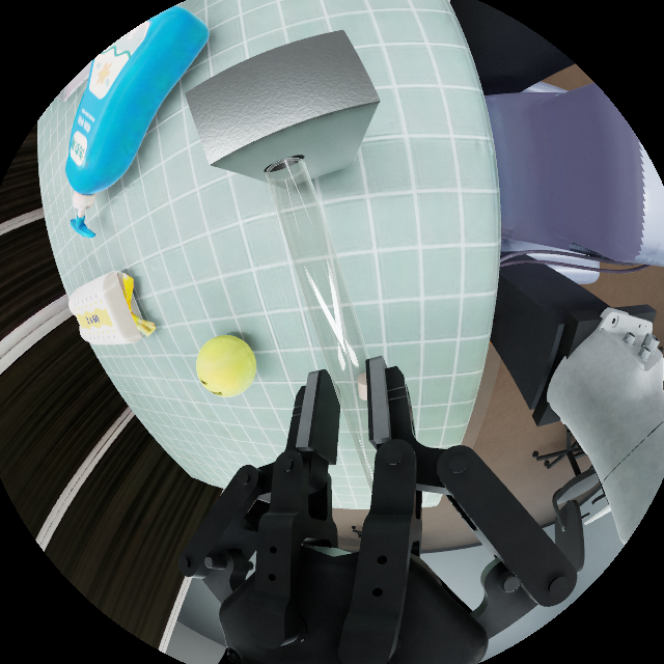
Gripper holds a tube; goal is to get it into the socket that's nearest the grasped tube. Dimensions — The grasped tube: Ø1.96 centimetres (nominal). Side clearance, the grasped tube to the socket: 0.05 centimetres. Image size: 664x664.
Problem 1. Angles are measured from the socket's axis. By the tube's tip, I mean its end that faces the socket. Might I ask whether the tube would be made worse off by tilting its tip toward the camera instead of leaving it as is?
No
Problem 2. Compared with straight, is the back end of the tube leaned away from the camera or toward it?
Toward the camera
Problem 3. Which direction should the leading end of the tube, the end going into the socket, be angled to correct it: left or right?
left
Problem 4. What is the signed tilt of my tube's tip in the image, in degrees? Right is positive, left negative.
2°
